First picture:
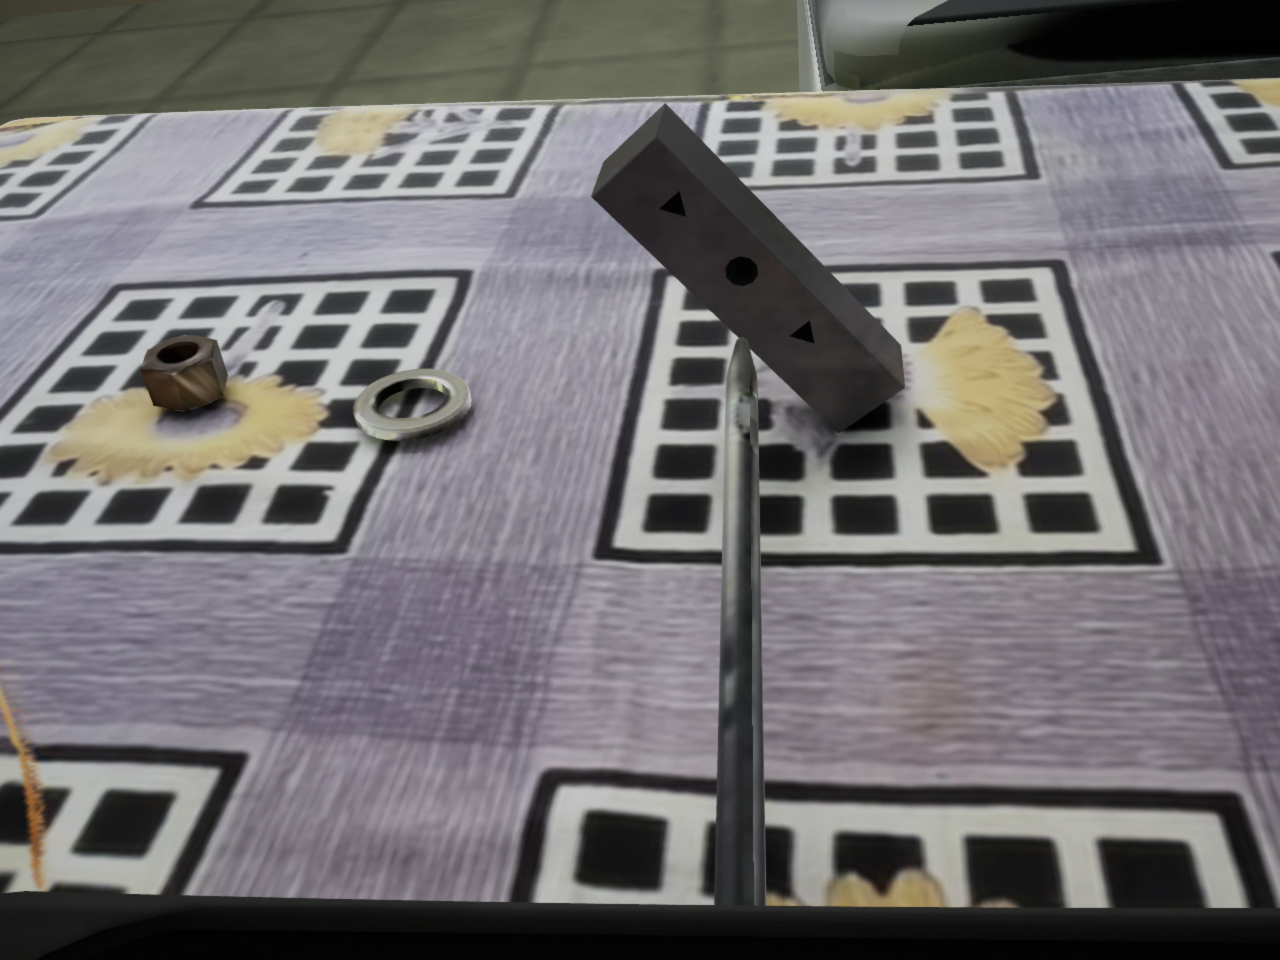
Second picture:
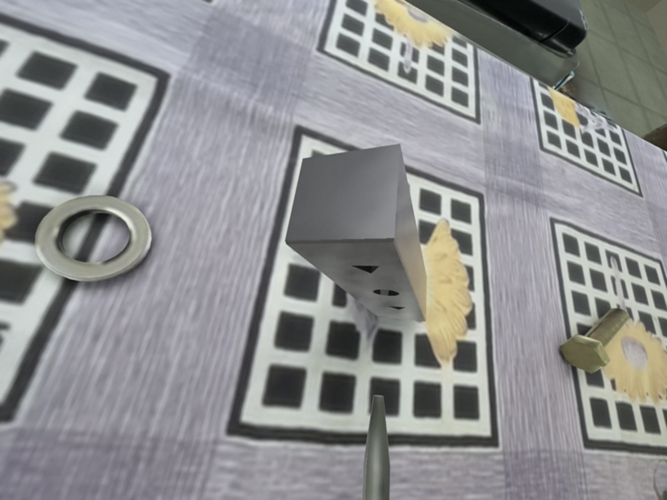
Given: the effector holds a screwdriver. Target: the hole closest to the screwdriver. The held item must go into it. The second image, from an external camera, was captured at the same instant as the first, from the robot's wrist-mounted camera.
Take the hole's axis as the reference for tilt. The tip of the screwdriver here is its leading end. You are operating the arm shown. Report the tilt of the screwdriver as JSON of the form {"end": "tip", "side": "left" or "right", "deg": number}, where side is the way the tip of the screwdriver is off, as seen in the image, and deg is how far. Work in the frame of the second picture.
{"end": "tip", "side": "left", "deg": 2}
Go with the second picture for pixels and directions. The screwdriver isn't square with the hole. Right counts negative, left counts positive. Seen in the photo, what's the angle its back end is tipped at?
-2°
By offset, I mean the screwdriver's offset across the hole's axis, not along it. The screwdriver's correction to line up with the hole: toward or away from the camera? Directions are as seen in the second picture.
Toward
